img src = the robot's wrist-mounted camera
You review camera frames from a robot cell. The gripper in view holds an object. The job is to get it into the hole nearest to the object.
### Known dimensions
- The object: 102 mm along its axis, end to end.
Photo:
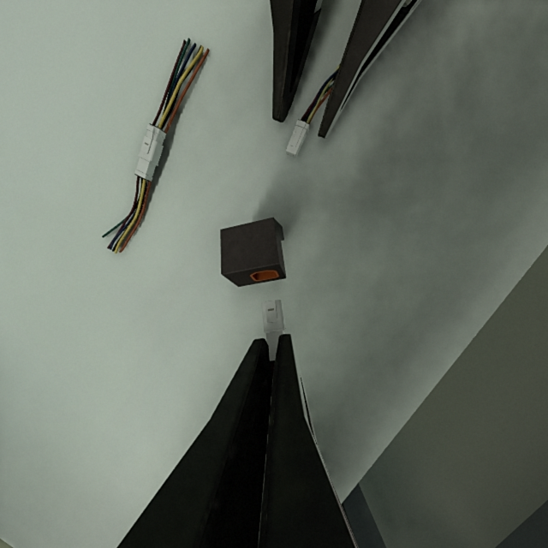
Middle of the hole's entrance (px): (264, 276)
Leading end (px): (272, 302)
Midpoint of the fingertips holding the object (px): (274, 343)
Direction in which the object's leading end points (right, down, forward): [-0.11, -0.93, 0.34]
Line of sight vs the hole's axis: 69°
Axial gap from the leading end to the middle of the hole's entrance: 14.3 mm
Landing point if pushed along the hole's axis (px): (269, 275)
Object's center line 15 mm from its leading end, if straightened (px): (275, 333)
